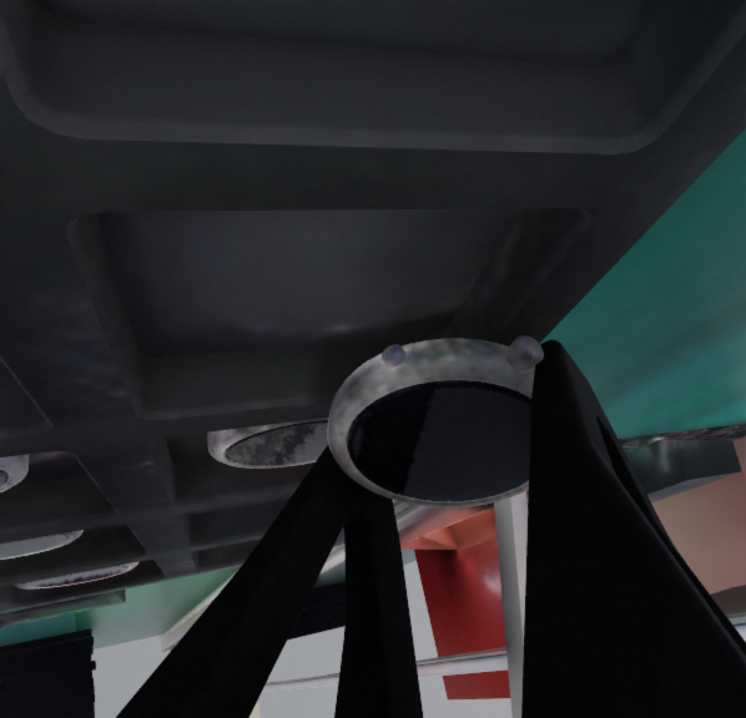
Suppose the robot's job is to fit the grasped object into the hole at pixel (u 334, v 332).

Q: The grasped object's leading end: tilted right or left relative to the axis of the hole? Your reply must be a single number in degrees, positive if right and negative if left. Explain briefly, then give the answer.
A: Leading end at (452, 414)
10 mm back along its center line: (453, 458)
If it were straight, that would be at (464, 464)
The difference has a component of 10.1 px left
At about 5.48 px/mm, that's 10.1 / 5.48 = 1.8 mm
Its back end leans asin(1.8 / 10) = 10° that way, so its leading end points right
Answer: +10
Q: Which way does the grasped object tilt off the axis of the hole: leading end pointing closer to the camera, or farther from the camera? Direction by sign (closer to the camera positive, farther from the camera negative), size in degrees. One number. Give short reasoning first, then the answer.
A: If it were straight, the grasped object would be seen about 75° from end-on
It's seen about 53° from end-on
Its back end leans 75 - 53 = 22° closer to the camera, so its leading end points farther from the camera
Answer: -22
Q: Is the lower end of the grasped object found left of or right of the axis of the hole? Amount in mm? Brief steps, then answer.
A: Leading end at (452, 414), hole at (334, 332)
Gap along the axis ≈ 10.2 mm
Pushed straight in, it lands at (441, 364)
Its miss has a component of 97.6 px right
Scale that way ≈ 5.72 px/mm
Offset = 97.6 / 5.72 = 17.1 mm
Answer: Right, 17.1 mm
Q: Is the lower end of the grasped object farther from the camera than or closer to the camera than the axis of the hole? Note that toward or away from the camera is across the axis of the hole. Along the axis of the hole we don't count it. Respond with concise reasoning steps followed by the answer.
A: Leading end at (452, 414), hole at (334, 332)
Gap along the axis ≈ 10.2 mm
Pushed straight in, it lands at (441, 364)
Its miss has a component of 52.1 px farther from the camera
Scale that way ≈ 2.1 px/mm
Offset = 52.1 / 2.1 = 24.8 mm
Answer: Farther
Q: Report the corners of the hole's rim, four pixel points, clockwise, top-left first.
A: (61, 213), (598, 209), (456, 385), (141, 421)
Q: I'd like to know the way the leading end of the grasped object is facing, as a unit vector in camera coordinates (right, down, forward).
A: [-0.05, -0.74, 0.67]
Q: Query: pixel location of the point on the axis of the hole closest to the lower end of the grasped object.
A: (344, 392)
